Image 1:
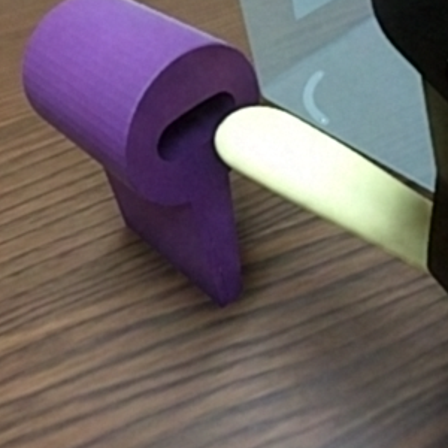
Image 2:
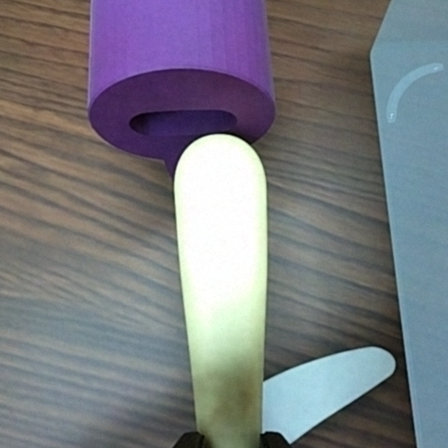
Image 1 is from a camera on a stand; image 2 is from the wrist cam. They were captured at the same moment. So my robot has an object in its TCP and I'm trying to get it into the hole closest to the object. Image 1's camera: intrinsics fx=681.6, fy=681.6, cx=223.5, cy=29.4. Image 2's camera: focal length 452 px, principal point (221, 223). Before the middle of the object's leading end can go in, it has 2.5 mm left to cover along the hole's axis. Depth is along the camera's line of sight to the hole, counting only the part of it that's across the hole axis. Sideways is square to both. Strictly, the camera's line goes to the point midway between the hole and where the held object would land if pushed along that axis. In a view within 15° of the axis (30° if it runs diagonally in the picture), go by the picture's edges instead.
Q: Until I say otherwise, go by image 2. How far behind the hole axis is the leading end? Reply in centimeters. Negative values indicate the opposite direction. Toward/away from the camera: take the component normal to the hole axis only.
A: +0.29
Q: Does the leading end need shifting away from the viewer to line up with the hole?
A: No
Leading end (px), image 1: (229, 122)
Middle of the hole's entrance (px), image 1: (197, 126)
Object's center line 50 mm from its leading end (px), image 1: (381, 208)
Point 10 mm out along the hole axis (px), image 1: (223, 141)
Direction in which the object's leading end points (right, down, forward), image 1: [-0.65, -0.28, 0.71]
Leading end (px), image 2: (217, 136)
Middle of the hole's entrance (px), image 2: (183, 123)
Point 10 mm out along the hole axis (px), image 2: (184, 160)
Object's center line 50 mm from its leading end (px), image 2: (227, 339)
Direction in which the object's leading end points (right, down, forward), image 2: [-0.05, -0.96, 0.29]
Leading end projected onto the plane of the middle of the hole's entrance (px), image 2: (217, 127)
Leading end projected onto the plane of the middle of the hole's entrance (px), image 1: (223, 118)
